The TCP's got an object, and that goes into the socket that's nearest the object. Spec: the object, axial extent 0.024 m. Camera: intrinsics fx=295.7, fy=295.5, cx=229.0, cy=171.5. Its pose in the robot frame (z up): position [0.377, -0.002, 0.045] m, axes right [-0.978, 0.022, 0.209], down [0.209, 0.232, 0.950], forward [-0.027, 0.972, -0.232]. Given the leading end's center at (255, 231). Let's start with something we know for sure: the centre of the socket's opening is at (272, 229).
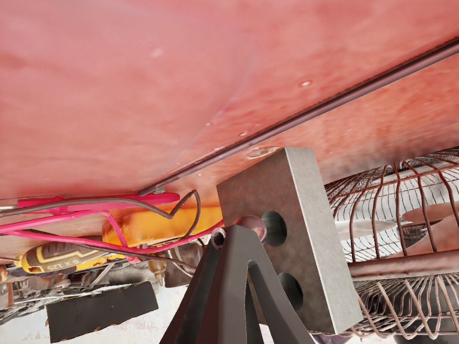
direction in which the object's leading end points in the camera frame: [0.69, 0.01, 0.72]
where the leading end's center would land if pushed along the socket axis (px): (269, 228)
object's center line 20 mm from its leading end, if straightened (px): (221, 238)
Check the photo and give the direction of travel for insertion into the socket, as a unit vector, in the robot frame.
[-0.82, 0.58, 0.00]
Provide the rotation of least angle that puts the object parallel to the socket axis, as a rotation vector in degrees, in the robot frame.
[0, 1, 11]
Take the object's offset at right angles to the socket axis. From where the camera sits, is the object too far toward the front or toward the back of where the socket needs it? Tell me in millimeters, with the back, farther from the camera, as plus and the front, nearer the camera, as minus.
+2 mm
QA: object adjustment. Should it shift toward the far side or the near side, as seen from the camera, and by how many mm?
Near side, 2 mm
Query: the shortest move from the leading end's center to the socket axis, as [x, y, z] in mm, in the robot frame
[-1.1, -1.5, 0.7]
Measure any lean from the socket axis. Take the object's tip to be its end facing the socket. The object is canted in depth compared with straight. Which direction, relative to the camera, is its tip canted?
Away from the camera
